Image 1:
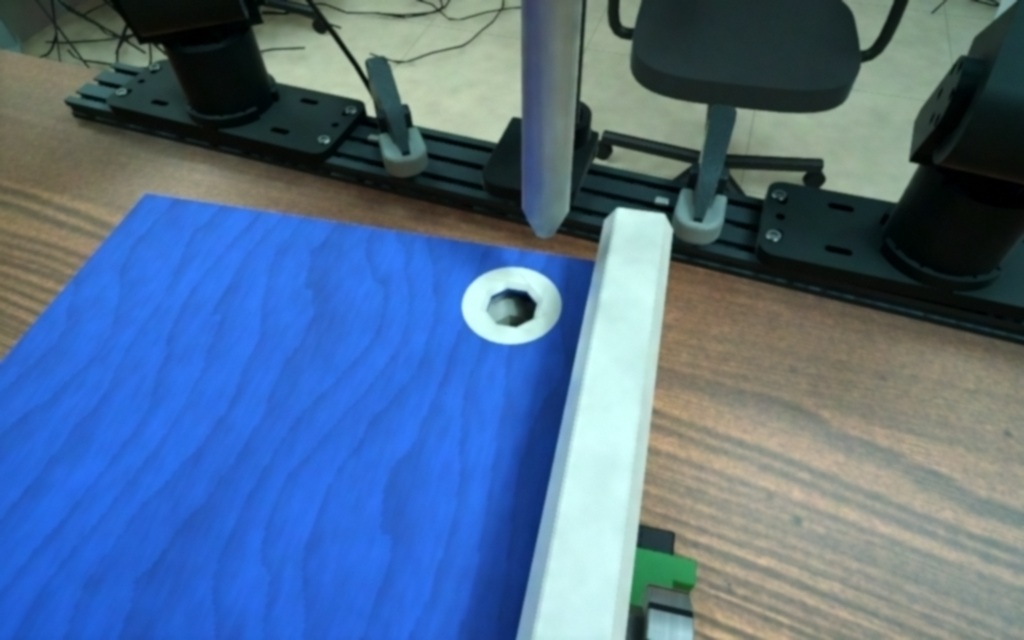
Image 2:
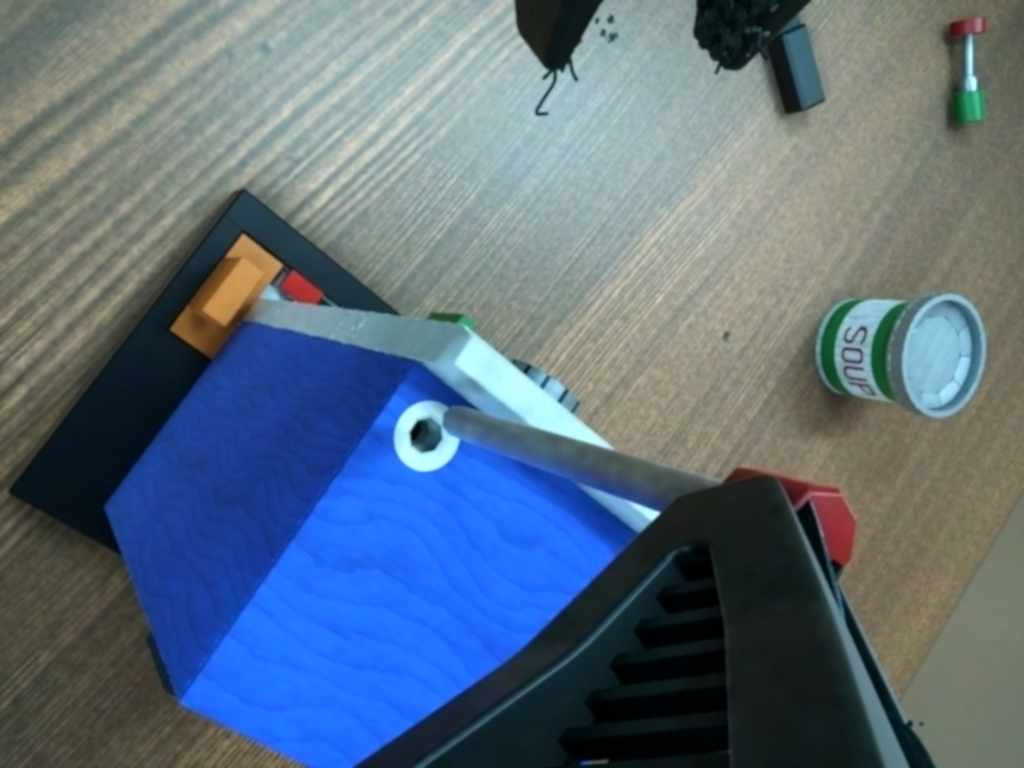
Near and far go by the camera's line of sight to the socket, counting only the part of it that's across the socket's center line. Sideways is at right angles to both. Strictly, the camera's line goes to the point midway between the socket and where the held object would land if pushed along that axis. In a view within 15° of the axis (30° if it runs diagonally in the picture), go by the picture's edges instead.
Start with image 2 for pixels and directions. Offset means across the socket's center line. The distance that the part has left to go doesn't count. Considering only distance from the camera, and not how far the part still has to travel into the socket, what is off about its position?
It is too close to the camera

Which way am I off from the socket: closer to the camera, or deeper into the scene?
Closer to the camera.

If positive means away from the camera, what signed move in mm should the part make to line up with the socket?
+3.2 mm

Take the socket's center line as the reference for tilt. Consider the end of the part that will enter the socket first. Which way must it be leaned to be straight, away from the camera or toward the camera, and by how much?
Toward the camera, 2.2°

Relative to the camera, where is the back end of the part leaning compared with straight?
Toward the camera

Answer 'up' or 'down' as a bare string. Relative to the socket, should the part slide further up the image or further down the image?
down

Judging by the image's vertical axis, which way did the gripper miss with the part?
Up
